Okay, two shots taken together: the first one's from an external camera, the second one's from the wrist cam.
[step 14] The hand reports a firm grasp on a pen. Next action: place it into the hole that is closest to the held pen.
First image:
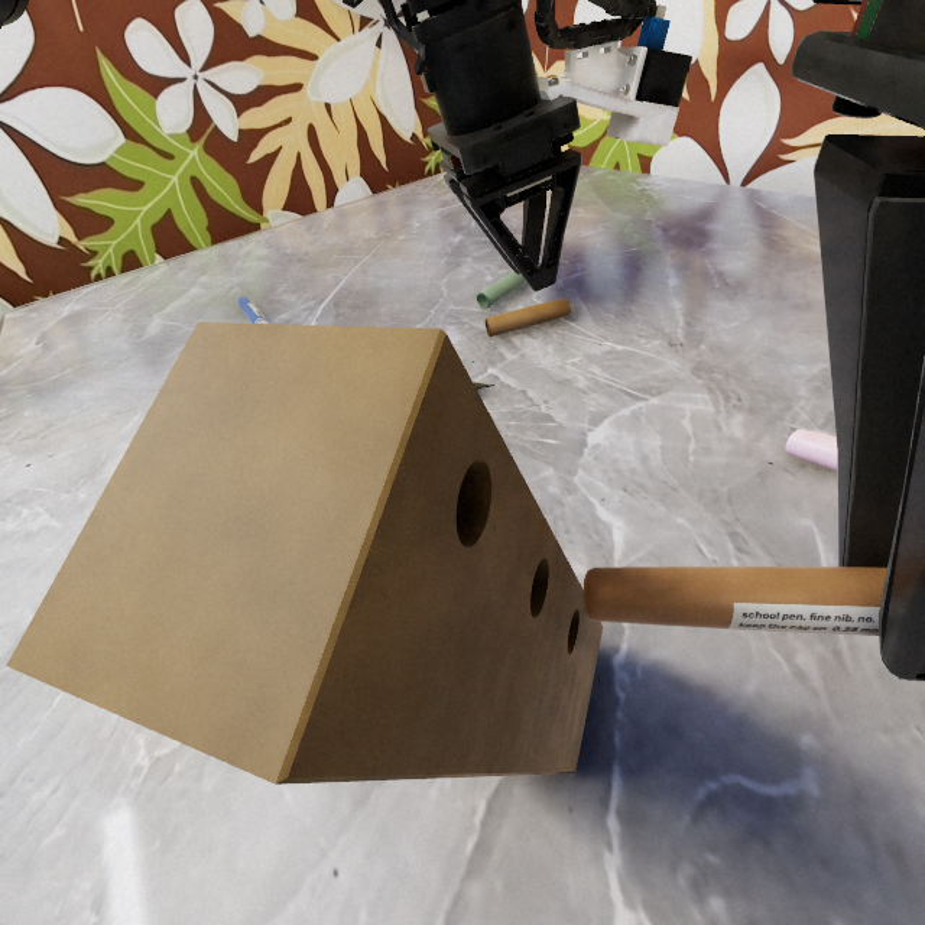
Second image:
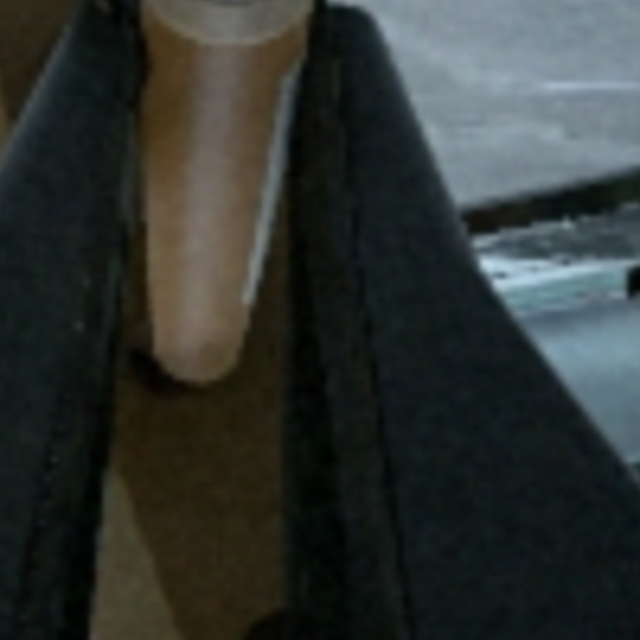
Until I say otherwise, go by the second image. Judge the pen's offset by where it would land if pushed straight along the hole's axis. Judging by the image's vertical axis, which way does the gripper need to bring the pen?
Up
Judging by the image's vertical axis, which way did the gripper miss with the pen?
Down
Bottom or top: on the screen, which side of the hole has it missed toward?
bottom
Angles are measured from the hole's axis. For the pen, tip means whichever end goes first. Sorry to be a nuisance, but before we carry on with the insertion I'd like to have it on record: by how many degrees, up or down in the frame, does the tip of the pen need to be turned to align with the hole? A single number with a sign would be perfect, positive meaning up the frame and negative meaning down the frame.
+9°
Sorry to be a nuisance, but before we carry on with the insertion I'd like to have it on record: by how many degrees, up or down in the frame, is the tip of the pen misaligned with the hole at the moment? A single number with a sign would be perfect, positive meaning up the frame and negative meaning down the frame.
-9°
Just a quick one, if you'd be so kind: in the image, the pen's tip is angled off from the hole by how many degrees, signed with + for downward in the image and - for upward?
+9°
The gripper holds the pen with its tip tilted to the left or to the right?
The tip is tilted to the right.
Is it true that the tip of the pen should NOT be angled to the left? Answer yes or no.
no
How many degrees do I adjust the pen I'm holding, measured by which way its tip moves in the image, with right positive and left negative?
-18°
